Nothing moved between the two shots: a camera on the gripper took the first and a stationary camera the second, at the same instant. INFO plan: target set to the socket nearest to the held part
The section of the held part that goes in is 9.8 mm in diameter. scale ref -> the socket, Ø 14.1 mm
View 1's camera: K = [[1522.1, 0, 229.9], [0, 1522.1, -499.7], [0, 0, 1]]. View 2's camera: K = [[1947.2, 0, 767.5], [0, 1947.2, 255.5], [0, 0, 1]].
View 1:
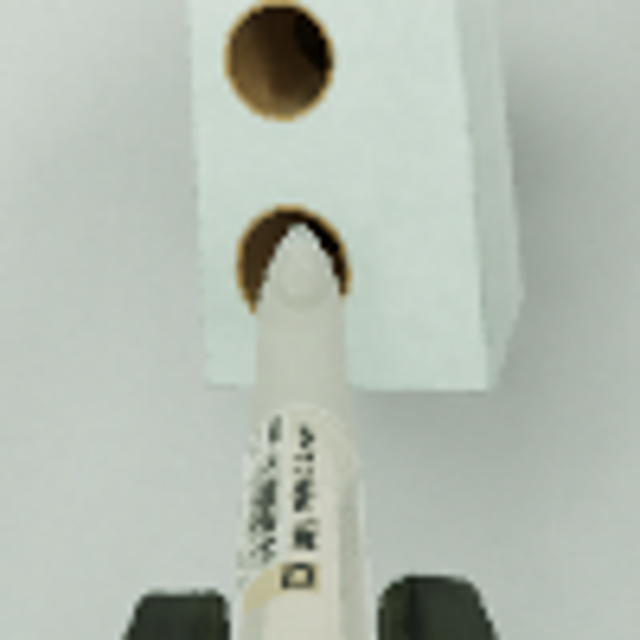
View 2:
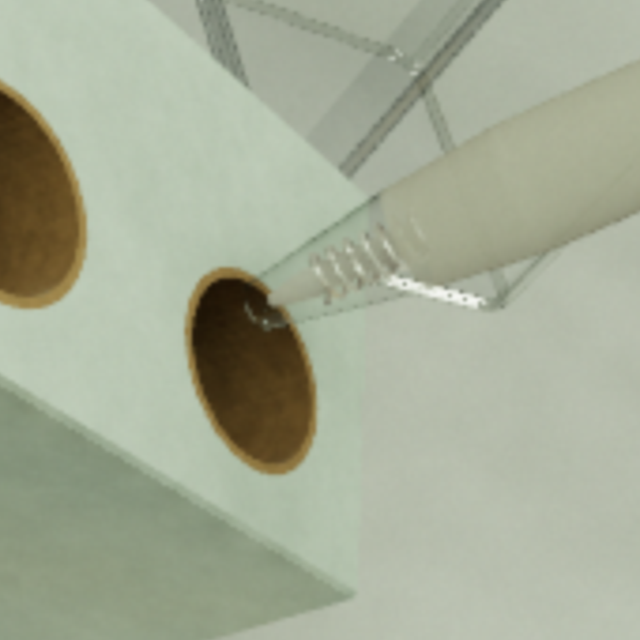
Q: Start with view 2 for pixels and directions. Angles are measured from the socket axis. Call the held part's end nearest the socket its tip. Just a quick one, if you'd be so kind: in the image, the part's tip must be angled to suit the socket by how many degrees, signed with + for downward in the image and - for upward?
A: -5.1°

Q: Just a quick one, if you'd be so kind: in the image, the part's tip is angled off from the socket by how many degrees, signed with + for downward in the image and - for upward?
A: +5.1°

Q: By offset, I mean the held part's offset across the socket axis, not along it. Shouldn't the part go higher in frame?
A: No

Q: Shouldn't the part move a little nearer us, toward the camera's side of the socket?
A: No

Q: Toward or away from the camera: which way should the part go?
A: Away from the camera

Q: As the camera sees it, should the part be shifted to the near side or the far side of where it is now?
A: the far side

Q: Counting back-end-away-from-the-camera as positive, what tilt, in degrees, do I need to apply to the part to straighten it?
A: -13.7 degrees
